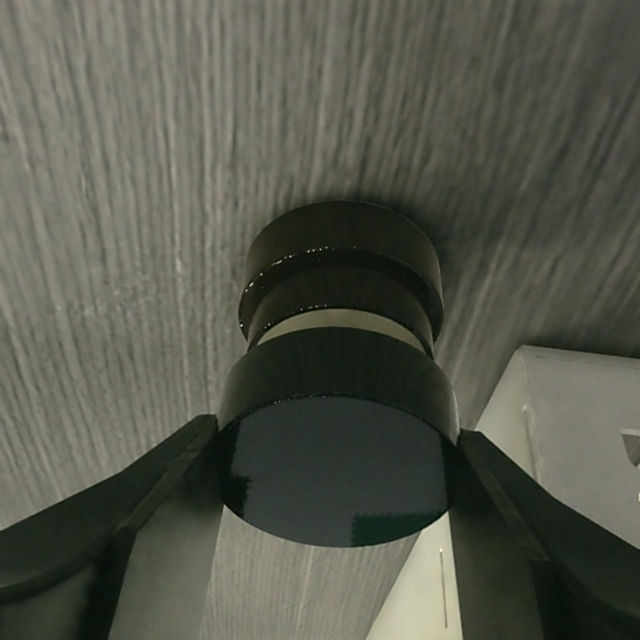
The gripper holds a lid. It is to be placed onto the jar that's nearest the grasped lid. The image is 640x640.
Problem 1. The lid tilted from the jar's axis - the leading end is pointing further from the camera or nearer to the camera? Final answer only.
Further
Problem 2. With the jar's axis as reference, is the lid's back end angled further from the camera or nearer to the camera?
Nearer
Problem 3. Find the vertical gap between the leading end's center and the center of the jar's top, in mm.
16.1
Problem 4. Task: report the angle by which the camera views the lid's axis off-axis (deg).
49
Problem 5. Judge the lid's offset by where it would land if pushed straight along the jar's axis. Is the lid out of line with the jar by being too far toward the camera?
Yes
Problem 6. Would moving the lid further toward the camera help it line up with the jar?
No
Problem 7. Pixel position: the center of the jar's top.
[339, 369]
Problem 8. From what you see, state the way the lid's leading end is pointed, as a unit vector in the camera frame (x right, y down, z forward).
[0.05, -0.67, 0.74]
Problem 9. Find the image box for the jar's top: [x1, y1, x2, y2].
[244, 304, 434, 423]
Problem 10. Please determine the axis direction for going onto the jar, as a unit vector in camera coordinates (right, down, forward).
[0.03, -0.74, 0.67]
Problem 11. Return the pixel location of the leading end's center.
[337, 412]
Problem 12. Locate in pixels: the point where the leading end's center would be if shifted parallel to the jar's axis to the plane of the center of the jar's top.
[339, 347]
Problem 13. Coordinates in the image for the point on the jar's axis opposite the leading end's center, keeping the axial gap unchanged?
[338, 432]
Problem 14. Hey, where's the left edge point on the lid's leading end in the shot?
[220, 407]
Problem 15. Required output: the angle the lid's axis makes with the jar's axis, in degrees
5
